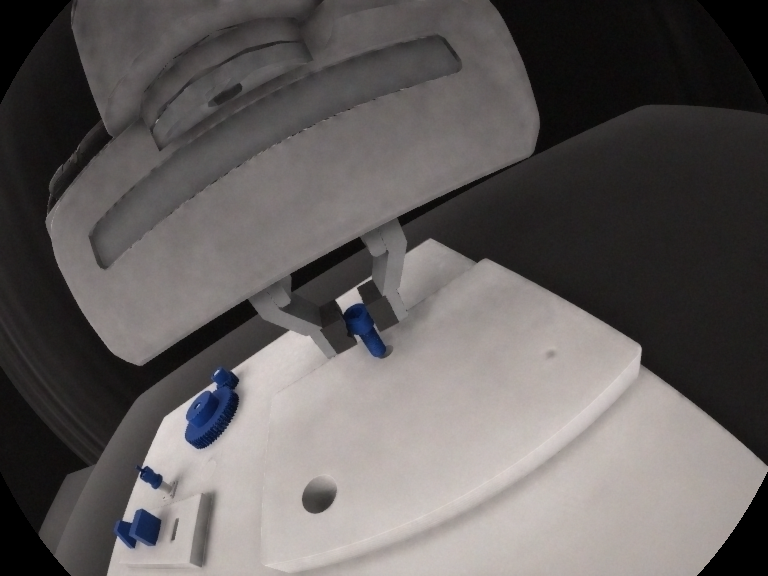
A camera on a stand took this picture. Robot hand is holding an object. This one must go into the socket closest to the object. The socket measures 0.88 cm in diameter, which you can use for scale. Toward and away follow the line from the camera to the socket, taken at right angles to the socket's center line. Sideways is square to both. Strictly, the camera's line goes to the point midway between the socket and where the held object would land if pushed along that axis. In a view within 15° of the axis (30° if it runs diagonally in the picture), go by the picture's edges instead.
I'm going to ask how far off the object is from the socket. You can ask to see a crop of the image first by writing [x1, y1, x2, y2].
[310, 290, 410, 390]
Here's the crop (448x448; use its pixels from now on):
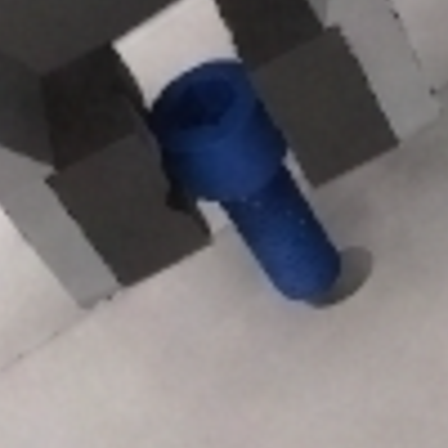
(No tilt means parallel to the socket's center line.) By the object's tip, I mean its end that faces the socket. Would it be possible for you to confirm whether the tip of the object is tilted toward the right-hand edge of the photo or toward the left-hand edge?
It is tilted toward the left-hand edge.
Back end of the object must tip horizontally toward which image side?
Left
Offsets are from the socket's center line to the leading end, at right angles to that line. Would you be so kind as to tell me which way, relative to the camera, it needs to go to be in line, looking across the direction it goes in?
Toward the camera
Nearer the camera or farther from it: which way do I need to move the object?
Nearer the camera.
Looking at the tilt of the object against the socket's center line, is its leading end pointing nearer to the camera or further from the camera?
Further
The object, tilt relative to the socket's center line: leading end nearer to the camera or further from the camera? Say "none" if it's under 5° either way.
Further
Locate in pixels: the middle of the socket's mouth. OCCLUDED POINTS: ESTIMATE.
(337, 276)
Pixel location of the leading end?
(307, 272)
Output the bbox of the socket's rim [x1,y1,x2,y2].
[302, 246, 371, 306]
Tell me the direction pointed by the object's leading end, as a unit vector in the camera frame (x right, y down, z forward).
[0.35, 0.72, 0.59]
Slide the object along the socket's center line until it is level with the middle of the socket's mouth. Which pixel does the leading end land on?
(314, 280)
